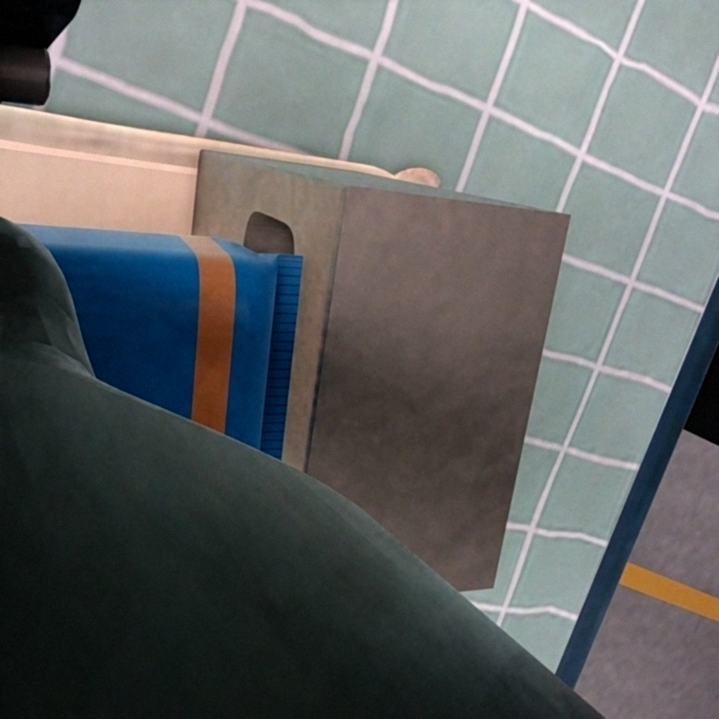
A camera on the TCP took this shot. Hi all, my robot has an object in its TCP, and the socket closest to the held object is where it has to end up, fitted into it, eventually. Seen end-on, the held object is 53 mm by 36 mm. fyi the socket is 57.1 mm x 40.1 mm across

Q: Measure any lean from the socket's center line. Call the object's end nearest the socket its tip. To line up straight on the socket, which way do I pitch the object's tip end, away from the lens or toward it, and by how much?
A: Away from the lens, 3.4°
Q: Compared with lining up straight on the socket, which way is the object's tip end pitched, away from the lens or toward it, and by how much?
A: Toward the lens, 3.4°
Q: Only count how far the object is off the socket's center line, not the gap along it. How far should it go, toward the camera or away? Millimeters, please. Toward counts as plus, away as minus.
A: -35.6 mm
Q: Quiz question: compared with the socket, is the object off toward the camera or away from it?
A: Toward it
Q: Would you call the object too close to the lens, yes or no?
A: Yes
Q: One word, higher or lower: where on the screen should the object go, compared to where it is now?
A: higher
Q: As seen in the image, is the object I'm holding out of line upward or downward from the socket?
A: downward
